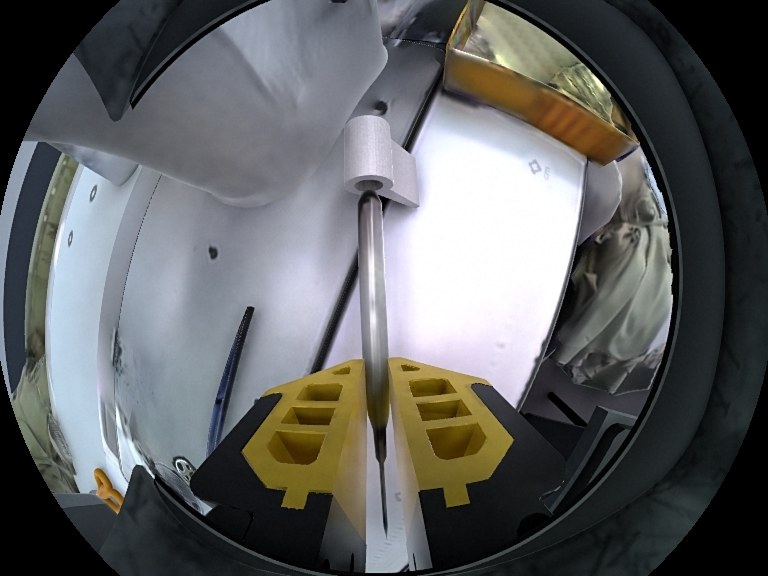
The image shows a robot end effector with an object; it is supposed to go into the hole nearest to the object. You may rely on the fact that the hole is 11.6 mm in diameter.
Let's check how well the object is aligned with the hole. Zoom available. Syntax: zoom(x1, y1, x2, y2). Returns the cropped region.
zoom(320, 160, 440, 280)
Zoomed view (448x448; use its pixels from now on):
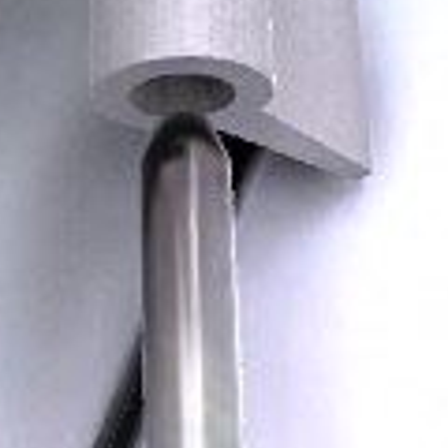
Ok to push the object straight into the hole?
No. Swing the object's tail end 5 degrees away from the viewer, pivoting on its leading end. Then push it straight in.
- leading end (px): [183, 123]
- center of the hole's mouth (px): [182, 96]
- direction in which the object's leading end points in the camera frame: [-0.05, -0.99, 0.12]
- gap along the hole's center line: 3.2 mm
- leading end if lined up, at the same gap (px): [183, 123]
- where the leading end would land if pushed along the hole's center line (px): [182, 96]
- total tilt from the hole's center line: 5 degrees
